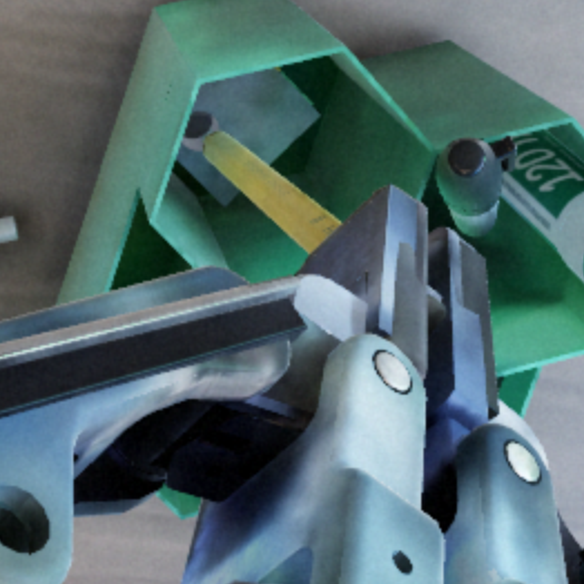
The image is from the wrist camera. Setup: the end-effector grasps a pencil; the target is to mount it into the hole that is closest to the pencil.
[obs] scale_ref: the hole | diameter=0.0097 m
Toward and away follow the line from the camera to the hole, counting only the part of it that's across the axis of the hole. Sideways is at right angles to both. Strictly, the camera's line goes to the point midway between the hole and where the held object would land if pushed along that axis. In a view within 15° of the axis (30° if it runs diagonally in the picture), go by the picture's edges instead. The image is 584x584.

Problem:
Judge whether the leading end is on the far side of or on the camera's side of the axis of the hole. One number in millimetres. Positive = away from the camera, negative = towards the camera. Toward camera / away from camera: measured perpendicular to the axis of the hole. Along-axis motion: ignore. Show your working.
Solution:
Leading end at (205, 136), hole at (199, 130)
Gap along the axis ≈ 12.6 mm
Pushed straight in, it lands at (198, 123)
Its miss has a component of 7.0 px towards the camera
Scale that way ≈ 4.1 px/mm
Offset = 7.0 / 4.1 = 1.7 mm
So: -1.7

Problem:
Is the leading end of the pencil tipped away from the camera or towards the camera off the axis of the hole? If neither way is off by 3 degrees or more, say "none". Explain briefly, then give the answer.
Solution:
If it were straight, the pencil would be seen about 16° from end-on
It's seen about 14° from end-on
Its back end leans 16 - 14 = 2° towards the camera, so its leading end points away from the camera
So: none

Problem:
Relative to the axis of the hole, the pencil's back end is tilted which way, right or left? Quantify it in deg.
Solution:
Right, 5 degrees
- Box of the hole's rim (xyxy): [178, 110, 219, 150]
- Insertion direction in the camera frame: [-0.16, -0.19, 0.97]
